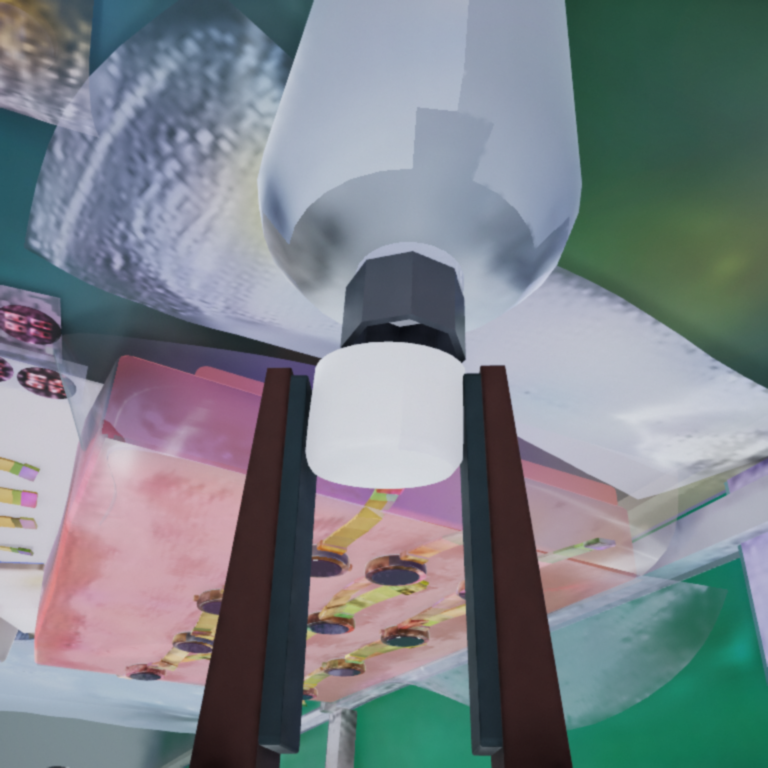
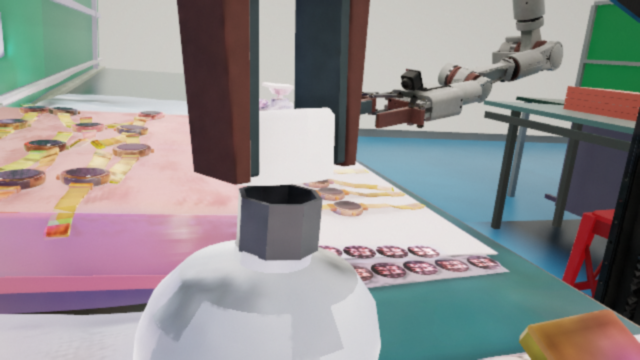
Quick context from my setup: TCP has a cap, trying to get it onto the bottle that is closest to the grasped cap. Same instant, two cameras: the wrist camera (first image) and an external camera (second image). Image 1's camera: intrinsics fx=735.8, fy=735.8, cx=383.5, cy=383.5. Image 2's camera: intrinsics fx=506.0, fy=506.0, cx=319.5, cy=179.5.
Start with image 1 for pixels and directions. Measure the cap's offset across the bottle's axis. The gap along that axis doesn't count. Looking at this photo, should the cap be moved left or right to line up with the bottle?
It should be moved right.

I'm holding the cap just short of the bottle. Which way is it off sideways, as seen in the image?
Left.

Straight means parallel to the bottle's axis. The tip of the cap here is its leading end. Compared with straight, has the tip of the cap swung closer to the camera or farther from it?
closer

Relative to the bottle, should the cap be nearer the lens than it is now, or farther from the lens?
Nearer

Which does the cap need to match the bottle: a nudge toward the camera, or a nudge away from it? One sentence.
It needs a nudge toward the camera.

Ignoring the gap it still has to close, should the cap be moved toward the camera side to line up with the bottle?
Yes
